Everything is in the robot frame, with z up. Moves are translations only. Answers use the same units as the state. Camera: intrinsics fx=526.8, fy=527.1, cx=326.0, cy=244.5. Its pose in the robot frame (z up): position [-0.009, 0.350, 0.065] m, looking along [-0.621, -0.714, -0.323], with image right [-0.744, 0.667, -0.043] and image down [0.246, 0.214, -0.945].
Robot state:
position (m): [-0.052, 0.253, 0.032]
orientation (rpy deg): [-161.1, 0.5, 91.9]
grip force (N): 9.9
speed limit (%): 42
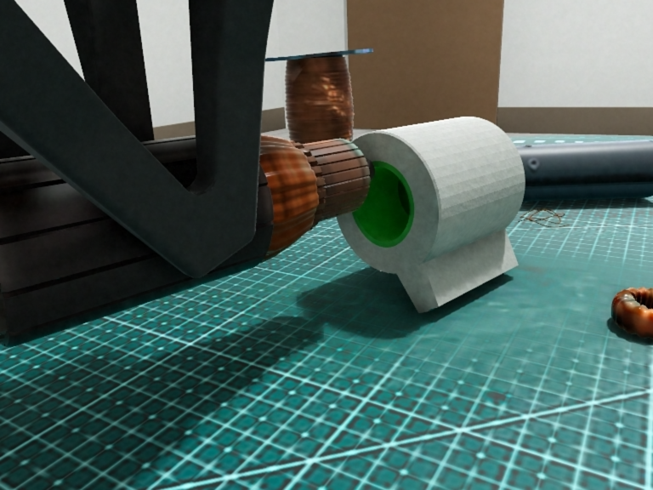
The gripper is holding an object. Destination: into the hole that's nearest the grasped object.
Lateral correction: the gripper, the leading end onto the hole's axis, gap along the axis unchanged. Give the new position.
[-0.052, 0.256, 0.023]
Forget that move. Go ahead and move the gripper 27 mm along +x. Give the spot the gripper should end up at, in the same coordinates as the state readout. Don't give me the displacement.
[-0.025, 0.253, 0.032]
